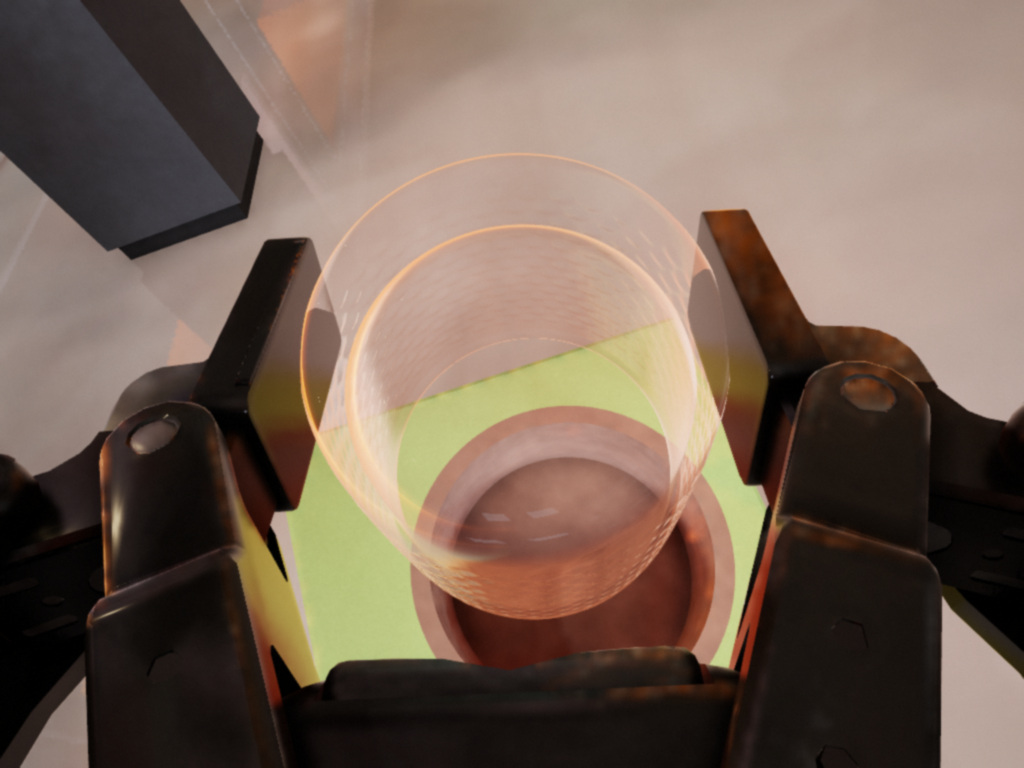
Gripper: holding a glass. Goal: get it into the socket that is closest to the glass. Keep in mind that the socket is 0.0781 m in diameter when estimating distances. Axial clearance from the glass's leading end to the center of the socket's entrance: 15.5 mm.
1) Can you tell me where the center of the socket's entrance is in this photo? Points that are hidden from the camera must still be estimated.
(569, 557)
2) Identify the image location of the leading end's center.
(532, 466)
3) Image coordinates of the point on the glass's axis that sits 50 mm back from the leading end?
(524, 415)
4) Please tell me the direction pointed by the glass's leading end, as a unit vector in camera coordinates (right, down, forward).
[0.06, 0.31, 0.95]
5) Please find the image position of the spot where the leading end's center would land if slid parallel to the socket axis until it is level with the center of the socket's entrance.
(534, 479)
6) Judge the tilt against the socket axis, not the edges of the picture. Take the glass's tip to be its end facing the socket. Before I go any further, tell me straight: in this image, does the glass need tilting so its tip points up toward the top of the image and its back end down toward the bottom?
No
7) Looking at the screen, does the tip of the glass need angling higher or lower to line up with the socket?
Lower
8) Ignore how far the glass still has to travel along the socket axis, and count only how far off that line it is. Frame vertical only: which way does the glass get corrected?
Toward the bottom
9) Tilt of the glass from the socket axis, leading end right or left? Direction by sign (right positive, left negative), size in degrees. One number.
-1
